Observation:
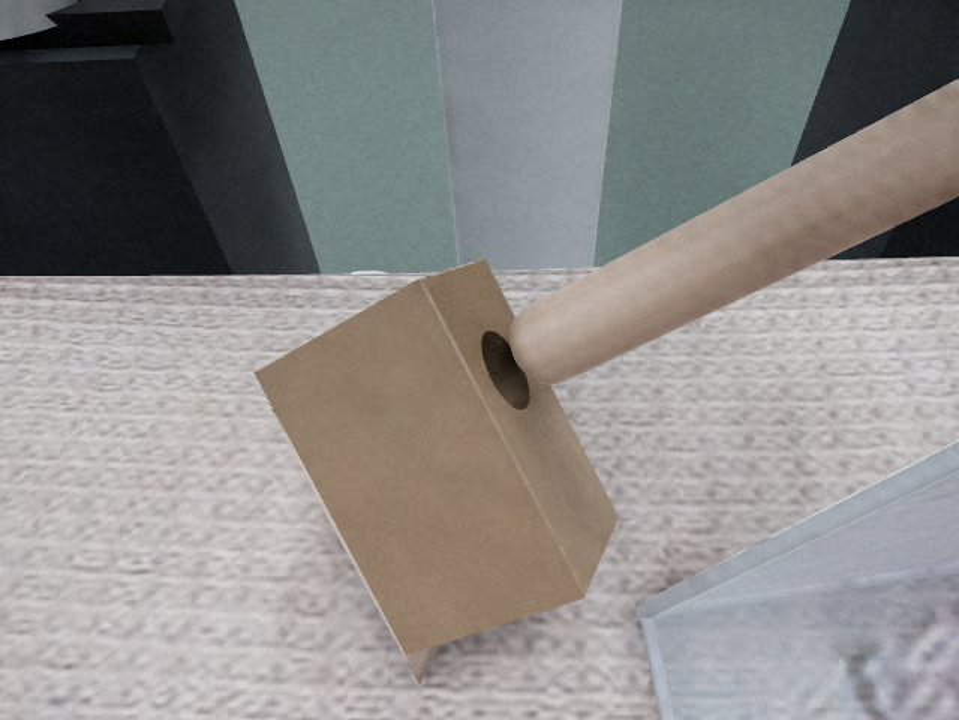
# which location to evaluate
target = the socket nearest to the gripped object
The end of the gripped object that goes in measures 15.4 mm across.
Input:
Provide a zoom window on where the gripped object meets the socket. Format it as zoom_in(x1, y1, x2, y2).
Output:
zoom_in(390, 140, 740, 490)
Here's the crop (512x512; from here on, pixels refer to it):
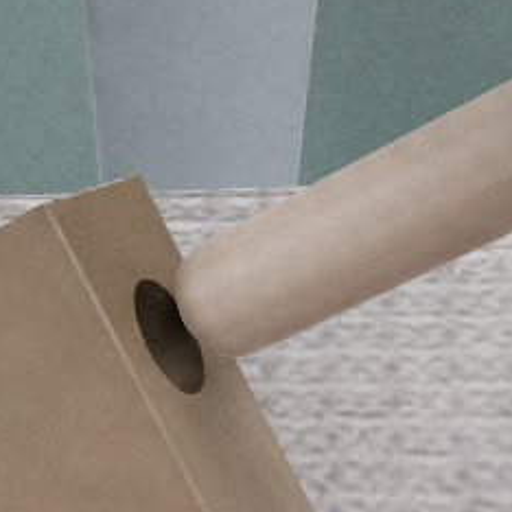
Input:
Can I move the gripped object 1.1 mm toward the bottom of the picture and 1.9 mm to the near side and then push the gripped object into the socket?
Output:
Not yet. That move goes the wrong way. Move the gripped object 1.1 mm toward the bottom of the picture and 1.9 mm to the far side. Then push it straight in.
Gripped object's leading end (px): (193, 315)
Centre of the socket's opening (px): (170, 336)
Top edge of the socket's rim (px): (142, 279)
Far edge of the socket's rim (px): (191, 325)
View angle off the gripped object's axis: 68°
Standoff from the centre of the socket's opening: 4.8 mm
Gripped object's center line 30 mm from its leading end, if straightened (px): (410, 210)
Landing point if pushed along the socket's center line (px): (161, 331)
